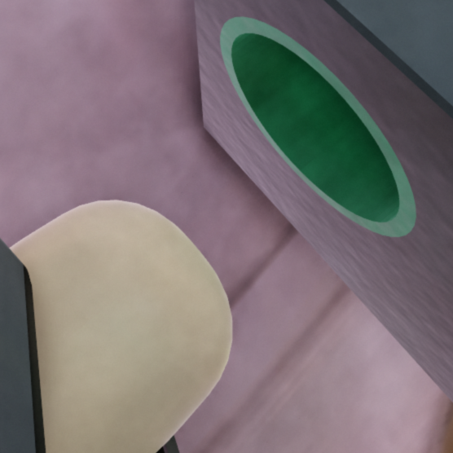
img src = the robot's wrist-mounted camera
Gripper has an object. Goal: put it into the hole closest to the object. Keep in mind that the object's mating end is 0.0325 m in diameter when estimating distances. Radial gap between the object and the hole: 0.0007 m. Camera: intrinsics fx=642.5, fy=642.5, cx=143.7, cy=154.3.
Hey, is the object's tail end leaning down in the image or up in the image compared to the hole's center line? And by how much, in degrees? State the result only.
1.1 deg down
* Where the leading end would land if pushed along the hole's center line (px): [319, 149]
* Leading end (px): [195, 249]
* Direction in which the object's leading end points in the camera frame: [0.77, -0.62, 0.14]
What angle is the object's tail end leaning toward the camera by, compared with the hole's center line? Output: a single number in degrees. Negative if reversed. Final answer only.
+1.1
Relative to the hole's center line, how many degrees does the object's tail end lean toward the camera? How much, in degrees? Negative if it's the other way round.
+1.1
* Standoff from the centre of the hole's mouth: 23.5 mm
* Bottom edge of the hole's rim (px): [387, 221]
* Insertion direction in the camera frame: [0.78, -0.61, 0.11]
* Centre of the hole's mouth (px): [307, 130]
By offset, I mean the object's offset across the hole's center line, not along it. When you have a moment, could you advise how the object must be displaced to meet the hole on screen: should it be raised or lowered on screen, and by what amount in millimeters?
Raised, 3.2 mm
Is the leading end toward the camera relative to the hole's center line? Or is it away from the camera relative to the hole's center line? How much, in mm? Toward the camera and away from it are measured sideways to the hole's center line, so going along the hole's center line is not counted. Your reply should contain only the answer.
1.7 mm away
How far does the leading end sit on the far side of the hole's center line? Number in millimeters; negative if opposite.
+1.7
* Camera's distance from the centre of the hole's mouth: 9.6 cm
